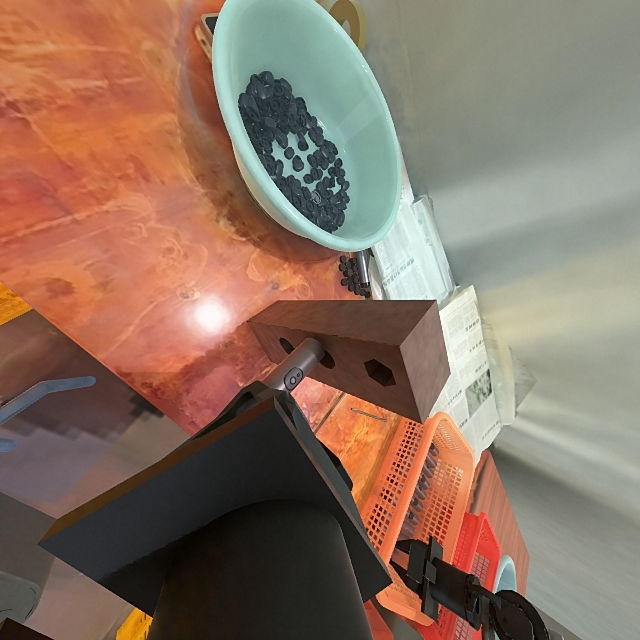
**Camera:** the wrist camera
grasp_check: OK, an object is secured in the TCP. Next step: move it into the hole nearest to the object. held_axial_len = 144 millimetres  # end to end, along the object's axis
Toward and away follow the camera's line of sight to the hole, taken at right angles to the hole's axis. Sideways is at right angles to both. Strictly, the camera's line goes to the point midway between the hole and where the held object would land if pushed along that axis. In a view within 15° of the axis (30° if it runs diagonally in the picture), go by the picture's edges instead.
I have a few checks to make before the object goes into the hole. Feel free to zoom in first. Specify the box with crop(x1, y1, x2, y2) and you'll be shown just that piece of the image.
crop(240, 310, 340, 410)
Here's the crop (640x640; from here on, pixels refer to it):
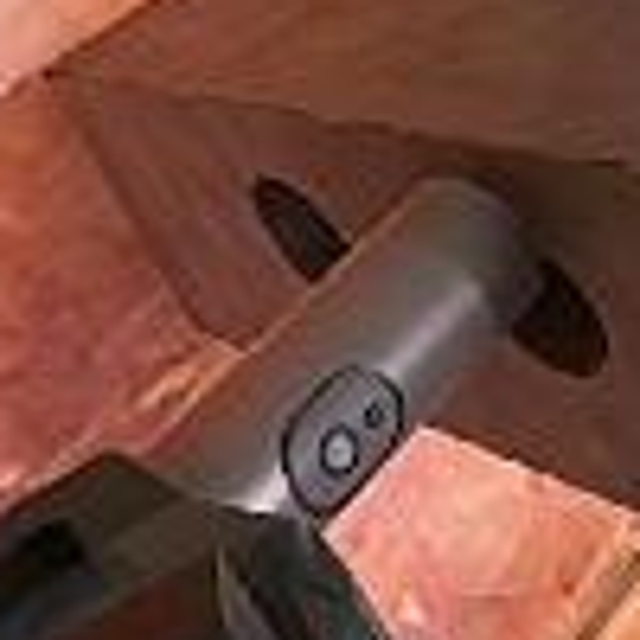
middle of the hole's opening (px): (534, 303)
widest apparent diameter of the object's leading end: 160 px
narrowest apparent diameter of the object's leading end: 86 px
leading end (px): (478, 242)
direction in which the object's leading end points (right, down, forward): [0.58, -0.53, 0.62]
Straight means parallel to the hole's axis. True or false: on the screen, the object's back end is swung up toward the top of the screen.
False
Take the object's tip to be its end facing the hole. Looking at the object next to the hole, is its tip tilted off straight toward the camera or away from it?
Its tip is tilted off away from the camera.
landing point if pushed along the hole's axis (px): (501, 221)
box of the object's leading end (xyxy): [416, 176, 544, 305]
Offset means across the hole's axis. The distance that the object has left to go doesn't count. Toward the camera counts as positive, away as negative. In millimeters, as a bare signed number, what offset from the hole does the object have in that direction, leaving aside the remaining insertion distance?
10
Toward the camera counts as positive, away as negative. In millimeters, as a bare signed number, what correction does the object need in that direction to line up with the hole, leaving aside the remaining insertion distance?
-10
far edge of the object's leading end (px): (450, 271)
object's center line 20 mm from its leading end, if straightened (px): (378, 331)
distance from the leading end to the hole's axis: 16 mm
